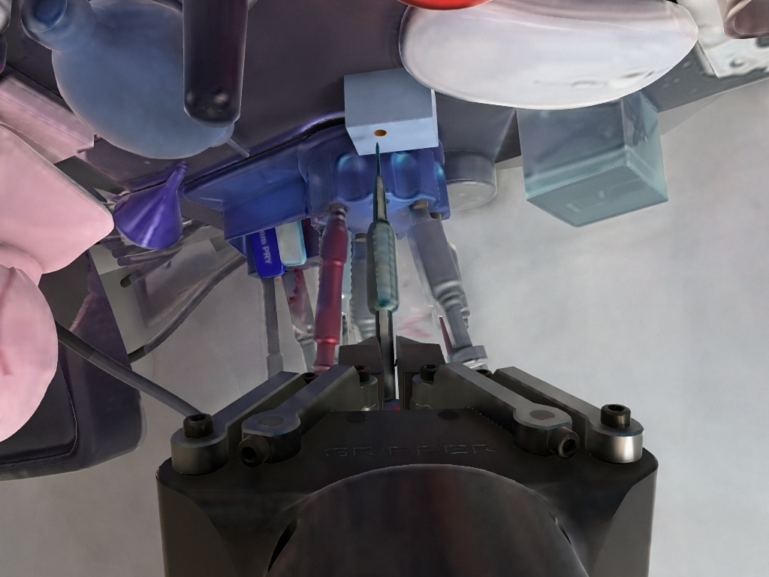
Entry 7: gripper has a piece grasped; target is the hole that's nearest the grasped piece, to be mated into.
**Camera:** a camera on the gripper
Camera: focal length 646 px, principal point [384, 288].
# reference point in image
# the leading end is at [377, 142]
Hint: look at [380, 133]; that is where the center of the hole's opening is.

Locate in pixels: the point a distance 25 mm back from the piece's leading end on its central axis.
[379, 190]
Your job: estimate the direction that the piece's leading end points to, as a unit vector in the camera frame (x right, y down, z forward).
[-0.04, -0.88, 0.48]
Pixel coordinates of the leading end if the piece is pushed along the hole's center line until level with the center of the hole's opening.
[376, 132]
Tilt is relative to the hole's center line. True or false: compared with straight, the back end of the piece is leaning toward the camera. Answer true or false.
true
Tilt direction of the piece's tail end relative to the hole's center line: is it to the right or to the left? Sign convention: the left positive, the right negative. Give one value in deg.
-0.3
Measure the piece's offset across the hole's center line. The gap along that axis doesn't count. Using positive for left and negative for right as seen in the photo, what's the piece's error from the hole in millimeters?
+1 mm
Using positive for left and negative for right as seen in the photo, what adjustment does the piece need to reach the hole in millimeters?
-1 mm
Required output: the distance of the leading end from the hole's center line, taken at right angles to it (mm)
2
